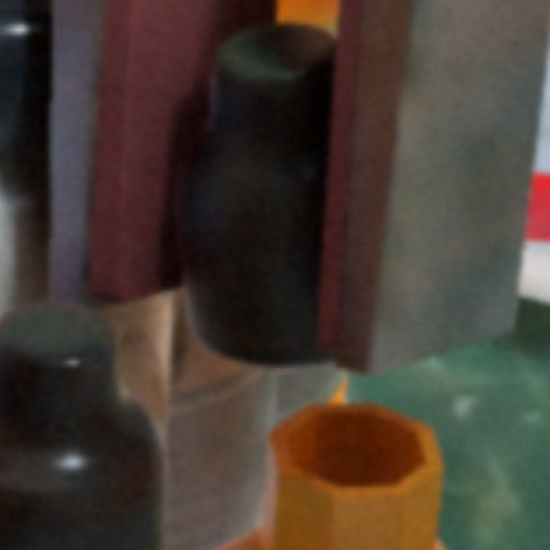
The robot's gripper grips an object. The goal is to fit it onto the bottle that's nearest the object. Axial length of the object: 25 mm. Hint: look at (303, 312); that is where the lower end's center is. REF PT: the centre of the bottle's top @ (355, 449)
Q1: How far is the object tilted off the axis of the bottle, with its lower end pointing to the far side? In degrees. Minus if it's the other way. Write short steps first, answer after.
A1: If it were straight, the object would be seen about 58° from end-on
It's seen about 61° from end-on
Its upper end leans 61 - 58 = 3° to the far side, so its lower end points to the near side
So: -3

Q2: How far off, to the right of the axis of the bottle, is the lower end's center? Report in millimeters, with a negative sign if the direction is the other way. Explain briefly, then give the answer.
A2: Lower end at (303, 312), bottle at (355, 449)
Gap along the axis ≈ 11.2 mm
Pushed straight on, it lands at (294, 424)
Its miss has a component of 62.8 px left
Scale that way ≈ 11.86 px/mm
Offset = 62.8 / 11.86 = 5.3 mm
So: -5.3

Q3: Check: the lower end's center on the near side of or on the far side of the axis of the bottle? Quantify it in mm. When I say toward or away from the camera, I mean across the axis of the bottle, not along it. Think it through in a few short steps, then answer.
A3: Lower end at (303, 312), bottle at (355, 449)
Gap along the axis ≈ 11.2 mm
Pushed straight on, it lands at (294, 424)
Its miss has a component of 19.3 px to the far side
Scale that way ≈ 6.48 px/mm
Offset = 19.3 / 6.48 = 3.0 mm
So: 3.0 mm to the far side

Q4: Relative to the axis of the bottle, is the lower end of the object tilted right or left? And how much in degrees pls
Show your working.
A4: Lower end at (303, 312)
20 mm back along its center line: (279, 98)
If it were straight, that would be at (320, 103)
The difference has a component of 40.8 px left
At about 12.29 px/mm, that's 40.8 / 12.29 = 3.3 mm
Its upper end leans asin(3.3 / 20) = 9° that way, so its lower end points right
So: 9 degrees right
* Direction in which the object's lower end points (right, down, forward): [0.11, 0.87, 0.48]
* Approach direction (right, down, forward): [-0.05, 0.84, 0.53]
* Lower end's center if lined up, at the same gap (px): (365, 336)
